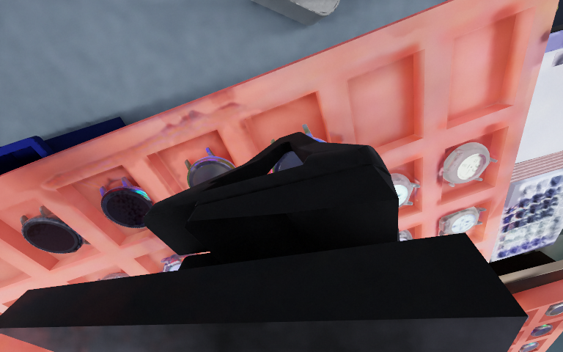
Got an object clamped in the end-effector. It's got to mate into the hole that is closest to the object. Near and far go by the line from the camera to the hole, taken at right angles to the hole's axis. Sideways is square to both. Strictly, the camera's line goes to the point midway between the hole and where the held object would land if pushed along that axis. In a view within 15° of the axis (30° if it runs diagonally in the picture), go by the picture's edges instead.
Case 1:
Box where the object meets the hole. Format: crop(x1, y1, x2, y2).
crop(190, 30, 400, 240)
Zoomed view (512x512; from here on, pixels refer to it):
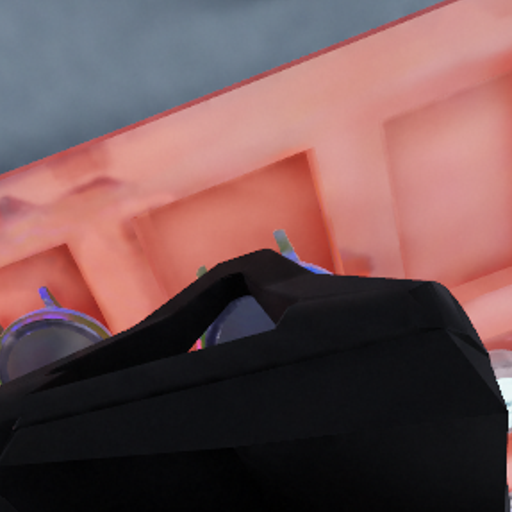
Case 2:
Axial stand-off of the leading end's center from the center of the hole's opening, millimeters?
31.8 mm
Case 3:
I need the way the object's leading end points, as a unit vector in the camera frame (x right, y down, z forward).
[-0.01, -0.53, 0.85]
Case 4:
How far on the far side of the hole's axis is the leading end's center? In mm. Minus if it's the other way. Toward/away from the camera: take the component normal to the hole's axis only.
0.5
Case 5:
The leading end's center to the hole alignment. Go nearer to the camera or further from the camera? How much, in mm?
nearer, 0.5 mm
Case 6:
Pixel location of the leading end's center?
[277, 327]
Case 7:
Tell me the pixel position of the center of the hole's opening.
[254, 285]
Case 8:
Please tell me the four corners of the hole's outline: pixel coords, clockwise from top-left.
[126, 218], [315, 145], [360, 340], [205, 397]
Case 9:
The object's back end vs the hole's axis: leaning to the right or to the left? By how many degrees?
left, 7.1°
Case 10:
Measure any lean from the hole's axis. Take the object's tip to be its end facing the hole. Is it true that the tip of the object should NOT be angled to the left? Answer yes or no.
no
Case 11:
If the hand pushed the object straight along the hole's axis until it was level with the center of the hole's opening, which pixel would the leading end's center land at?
[256, 285]
